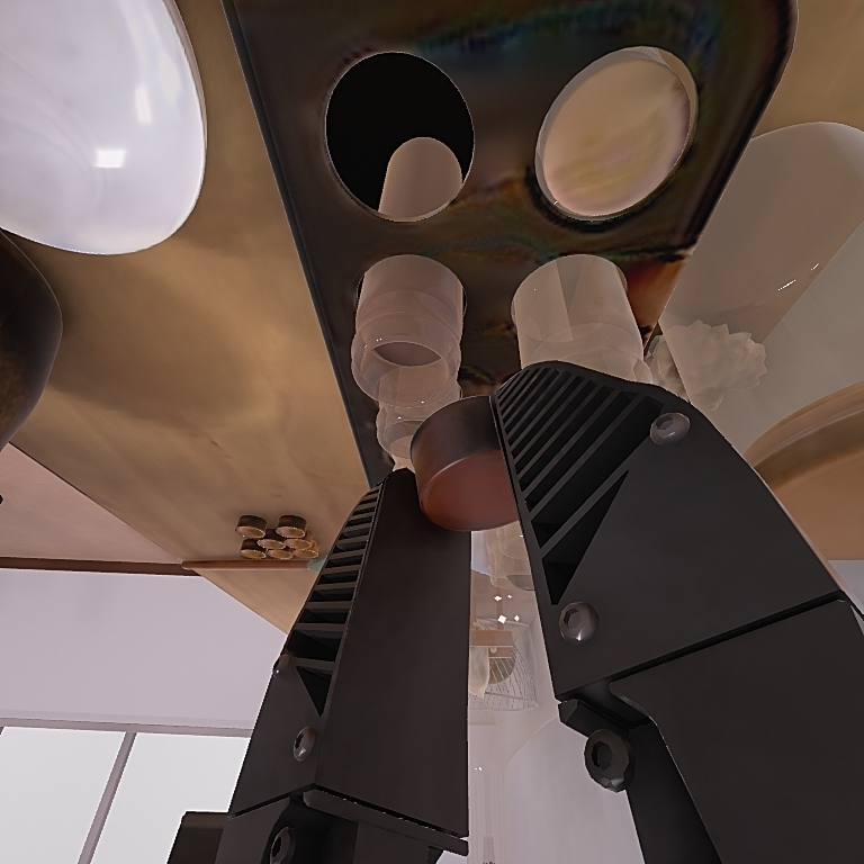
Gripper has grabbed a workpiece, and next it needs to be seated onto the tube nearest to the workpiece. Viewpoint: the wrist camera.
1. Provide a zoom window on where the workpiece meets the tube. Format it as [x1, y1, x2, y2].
[300, 250, 680, 630]
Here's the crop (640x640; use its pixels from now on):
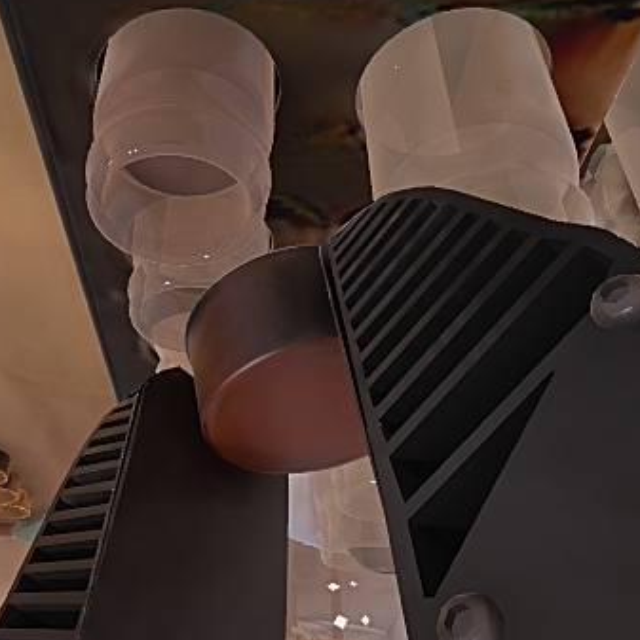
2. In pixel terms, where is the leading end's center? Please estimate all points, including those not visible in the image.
(294, 326)
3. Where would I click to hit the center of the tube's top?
(175, 213)
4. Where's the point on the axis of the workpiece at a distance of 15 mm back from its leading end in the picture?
(320, 415)
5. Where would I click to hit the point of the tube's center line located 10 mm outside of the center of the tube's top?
(170, 266)
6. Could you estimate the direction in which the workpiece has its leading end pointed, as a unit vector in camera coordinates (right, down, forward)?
[-0.15, -0.72, 0.68]
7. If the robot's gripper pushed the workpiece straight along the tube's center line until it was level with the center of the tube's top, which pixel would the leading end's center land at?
(292, 242)
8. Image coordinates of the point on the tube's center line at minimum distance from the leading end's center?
(166, 298)
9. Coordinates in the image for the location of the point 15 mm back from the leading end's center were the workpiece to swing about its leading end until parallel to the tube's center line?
(297, 424)
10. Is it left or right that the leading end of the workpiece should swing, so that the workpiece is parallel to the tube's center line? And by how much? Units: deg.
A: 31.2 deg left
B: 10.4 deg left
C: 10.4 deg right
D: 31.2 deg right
C
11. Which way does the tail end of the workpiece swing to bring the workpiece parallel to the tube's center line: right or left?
Left
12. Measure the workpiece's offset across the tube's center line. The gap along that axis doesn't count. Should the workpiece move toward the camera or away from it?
toward
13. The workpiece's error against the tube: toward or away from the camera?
Away
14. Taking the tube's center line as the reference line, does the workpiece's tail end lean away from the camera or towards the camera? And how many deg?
Towards, 7.7 deg
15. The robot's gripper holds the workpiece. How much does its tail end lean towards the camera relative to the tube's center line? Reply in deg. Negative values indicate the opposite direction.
7.7
